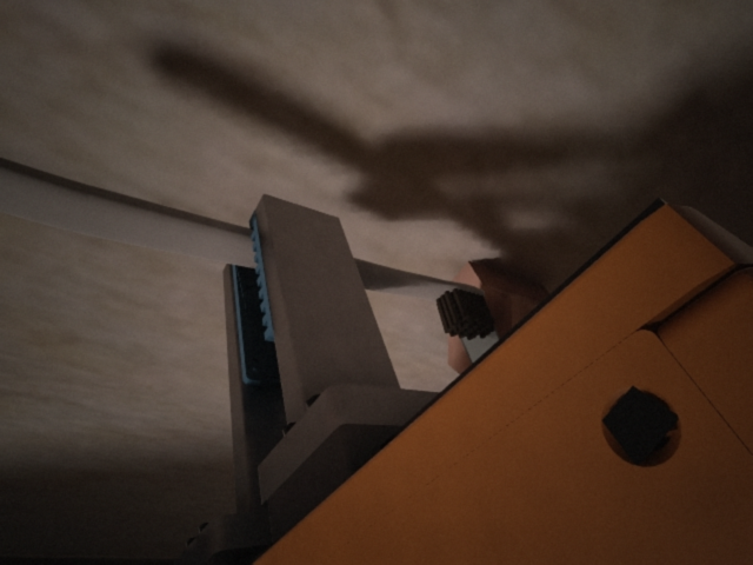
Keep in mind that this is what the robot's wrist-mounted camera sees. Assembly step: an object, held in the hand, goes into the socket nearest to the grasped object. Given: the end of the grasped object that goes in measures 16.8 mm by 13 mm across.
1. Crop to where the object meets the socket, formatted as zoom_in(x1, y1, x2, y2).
zoom_in(340, 160, 600, 420)
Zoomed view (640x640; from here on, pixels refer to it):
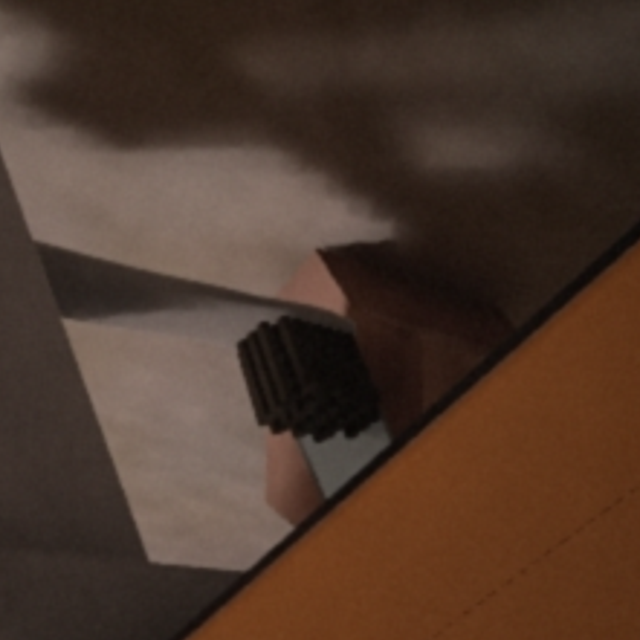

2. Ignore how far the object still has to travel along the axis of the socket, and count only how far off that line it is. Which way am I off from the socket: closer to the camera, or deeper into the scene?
Closer to the camera.

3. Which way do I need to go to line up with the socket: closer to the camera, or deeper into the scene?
Deeper into the scene.

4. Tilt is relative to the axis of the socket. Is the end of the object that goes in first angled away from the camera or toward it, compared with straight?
away

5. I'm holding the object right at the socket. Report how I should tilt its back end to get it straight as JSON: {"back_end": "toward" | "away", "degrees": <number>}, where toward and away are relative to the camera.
{"back_end": "away", "degrees": 6}

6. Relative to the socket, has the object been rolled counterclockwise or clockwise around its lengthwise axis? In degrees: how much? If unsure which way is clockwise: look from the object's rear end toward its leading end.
7 deg clockwise

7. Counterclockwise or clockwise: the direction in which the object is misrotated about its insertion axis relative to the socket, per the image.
clockwise

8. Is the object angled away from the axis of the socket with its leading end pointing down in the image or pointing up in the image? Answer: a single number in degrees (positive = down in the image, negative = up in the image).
-1

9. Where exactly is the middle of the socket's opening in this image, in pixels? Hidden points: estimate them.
[339, 427]

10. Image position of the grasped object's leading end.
[356, 383]

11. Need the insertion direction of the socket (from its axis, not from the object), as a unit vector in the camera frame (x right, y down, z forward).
[0.86, 0.22, 0.47]

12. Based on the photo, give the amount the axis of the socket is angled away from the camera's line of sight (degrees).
49

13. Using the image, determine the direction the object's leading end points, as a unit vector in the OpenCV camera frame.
[0.81, 0.20, 0.55]

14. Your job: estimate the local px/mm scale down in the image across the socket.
6.3

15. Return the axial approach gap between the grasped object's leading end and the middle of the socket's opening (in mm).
4.4

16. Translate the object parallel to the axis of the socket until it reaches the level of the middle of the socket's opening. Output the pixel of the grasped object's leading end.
[377, 389]
